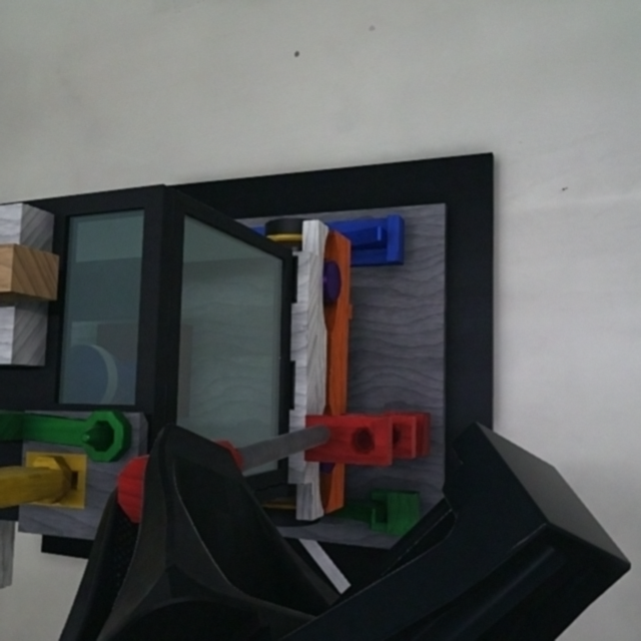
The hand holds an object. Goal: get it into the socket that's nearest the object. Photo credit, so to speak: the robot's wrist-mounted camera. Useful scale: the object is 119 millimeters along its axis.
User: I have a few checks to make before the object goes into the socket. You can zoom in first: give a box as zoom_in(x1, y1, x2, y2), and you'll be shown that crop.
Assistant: zoom_in(270, 370, 390, 490)
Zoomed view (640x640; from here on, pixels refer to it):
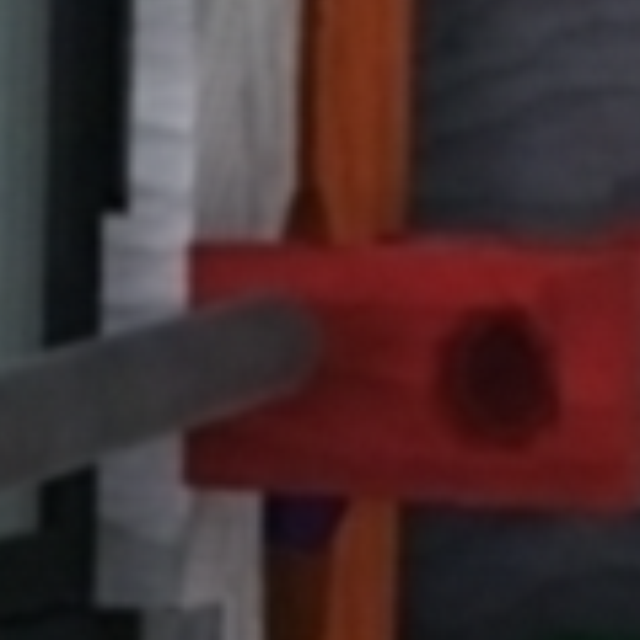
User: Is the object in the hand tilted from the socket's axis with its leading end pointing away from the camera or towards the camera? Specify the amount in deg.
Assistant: 3° towards
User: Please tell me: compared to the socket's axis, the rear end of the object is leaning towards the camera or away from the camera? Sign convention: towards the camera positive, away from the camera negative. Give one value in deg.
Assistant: -3
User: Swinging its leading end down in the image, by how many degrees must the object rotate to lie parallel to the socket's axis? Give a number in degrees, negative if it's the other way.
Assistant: 4
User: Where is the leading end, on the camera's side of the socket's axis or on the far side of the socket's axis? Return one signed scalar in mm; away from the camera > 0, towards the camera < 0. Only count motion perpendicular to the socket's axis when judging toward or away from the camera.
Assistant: 10.6
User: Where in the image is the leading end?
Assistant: (301,332)
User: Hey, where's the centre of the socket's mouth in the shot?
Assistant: (489,378)
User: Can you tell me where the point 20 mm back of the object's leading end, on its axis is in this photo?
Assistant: (194,367)
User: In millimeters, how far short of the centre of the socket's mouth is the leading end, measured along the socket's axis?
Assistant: 12.1 mm
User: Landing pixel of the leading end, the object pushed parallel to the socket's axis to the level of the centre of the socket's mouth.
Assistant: (355,326)
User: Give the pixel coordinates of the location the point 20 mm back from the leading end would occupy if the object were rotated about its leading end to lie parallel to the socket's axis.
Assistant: (202,344)
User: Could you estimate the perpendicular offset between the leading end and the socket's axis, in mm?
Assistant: 12.0
